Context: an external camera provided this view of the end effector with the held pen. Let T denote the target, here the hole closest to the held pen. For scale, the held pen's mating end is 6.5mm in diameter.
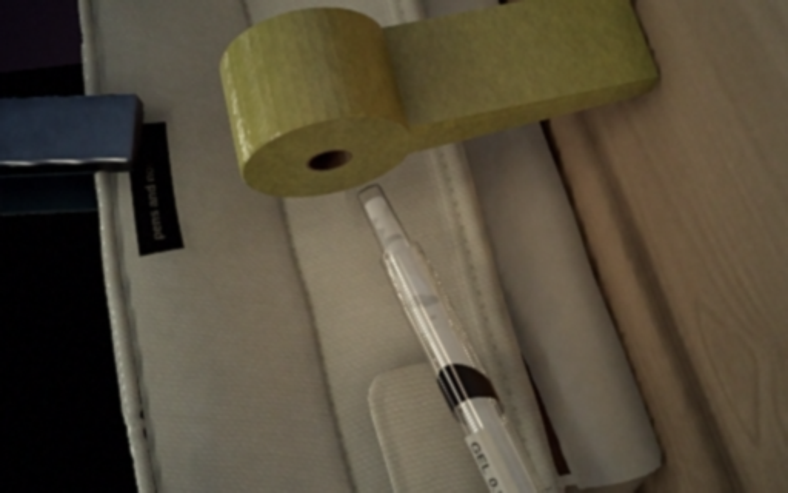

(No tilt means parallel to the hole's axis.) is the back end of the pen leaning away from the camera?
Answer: yes
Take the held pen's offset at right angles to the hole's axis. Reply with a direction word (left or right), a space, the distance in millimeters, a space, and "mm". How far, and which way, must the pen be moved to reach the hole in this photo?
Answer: left 6.7 mm
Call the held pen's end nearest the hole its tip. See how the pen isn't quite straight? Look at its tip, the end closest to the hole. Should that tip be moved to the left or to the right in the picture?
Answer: Right
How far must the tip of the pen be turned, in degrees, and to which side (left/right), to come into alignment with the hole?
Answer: 11.8 degrees, right
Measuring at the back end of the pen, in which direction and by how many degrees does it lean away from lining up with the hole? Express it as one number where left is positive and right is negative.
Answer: -11.8°
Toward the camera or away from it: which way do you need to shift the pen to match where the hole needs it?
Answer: Toward
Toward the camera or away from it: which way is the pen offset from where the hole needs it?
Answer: Away
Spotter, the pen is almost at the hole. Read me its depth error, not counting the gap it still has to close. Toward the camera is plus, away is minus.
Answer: -6.4 mm
